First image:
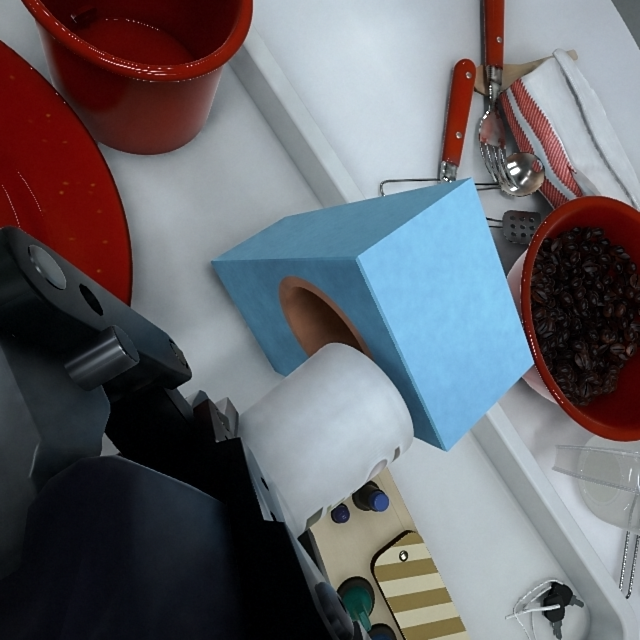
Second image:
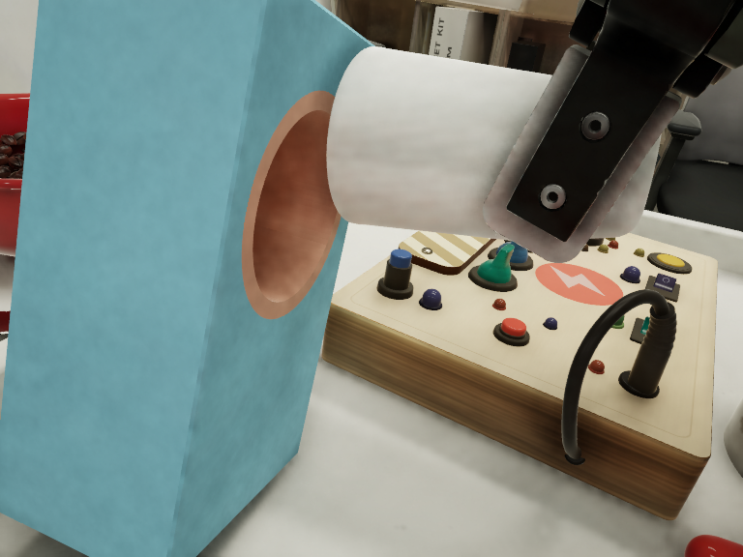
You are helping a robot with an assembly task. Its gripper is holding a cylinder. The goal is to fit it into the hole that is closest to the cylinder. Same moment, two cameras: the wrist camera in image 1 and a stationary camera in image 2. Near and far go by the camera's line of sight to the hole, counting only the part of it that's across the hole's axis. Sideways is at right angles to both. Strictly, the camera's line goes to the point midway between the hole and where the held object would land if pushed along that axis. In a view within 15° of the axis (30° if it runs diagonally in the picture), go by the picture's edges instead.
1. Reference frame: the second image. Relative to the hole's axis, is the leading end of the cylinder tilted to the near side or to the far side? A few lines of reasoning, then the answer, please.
If it were straight, the cylinder would be seen about 71° from end-on
It's seen about 66° from end-on
Its tail end leans 71 - 66 = 5° to the near side, so its leading end points to the far side
Answer: Far side

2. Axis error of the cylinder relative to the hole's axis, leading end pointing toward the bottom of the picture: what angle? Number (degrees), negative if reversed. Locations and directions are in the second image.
4

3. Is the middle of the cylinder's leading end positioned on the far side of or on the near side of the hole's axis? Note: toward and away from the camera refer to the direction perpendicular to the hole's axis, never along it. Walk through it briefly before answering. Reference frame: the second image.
The second image: leading end at (366, 138), hole at (303, 209)
The first image: leading end at (362, 398), hole at (325, 340)
Let g be the gap along the axis, d the offset away from the second image's camera, and s the offset downward in the second image
s ≈ -21.3 mm
In the second image it looks 11.1 mm out along the axis: 0.92 g + 0.39 d + 0.03 s = 11.1
In the first image it looks 23.8 mm across the axis (down is positive): 0.88 d - 0.48 s = 23.8
Solving: g = 6.2 mm, d = 15.4 mm
Answer: Far side

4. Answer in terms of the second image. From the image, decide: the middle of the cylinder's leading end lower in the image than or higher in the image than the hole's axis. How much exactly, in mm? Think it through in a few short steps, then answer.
Leading end at (366, 138), hole at (303, 209)
Gap along the axis ≈ 6.2 mm
Pushed straight in, it lands at (344, 133)
Its miss has a component of 83.4 px toward the top of the picture
Scale that way ≈ 3.92 px/mm
Offset = 83.4 / 3.92 = 21.3 mm
Answer: Higher, 21.3 mm
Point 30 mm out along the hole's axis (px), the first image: (263, 388)
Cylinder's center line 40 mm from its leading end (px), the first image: (273, 470)
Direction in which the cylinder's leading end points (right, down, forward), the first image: [0.74, -0.48, 0.48]
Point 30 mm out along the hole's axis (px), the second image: (418, 240)
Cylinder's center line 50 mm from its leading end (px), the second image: (559, 164)
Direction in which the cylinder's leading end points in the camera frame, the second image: [-0.91, -0.21, 0.35]
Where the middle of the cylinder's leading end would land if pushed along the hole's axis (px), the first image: (375, 387)
